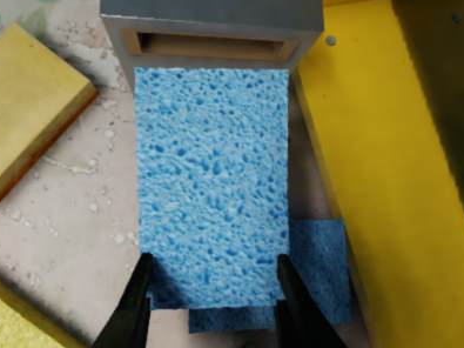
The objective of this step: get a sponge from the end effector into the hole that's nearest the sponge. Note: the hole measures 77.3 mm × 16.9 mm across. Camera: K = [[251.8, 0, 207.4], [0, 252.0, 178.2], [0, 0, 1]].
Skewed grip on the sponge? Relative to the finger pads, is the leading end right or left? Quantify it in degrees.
left, 3°
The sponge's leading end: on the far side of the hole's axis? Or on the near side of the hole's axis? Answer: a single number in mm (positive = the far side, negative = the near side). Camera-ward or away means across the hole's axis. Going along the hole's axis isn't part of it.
-3.9
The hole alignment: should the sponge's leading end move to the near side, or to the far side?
far side
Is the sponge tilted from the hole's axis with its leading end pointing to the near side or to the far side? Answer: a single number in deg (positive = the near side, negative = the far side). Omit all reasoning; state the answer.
9
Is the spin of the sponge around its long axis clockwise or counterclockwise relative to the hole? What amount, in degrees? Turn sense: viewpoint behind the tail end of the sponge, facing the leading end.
counterclockwise, 4°
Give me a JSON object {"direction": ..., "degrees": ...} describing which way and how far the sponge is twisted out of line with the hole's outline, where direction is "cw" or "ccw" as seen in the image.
{"direction": "ccw", "degrees": 4}
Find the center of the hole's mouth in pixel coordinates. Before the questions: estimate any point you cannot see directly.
[211, 47]
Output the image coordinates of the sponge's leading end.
[211, 73]
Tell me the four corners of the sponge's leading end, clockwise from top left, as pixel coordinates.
[133, 67], [288, 67], [278, 79], [141, 79]
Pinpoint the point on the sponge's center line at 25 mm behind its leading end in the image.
[212, 121]
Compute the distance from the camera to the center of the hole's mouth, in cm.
15.5 cm
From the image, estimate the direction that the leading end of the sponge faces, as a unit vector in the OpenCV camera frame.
[-0.02, -1.00, -0.02]
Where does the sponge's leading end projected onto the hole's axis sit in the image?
[211, 77]
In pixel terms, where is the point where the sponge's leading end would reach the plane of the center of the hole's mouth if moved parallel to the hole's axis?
[211, 42]
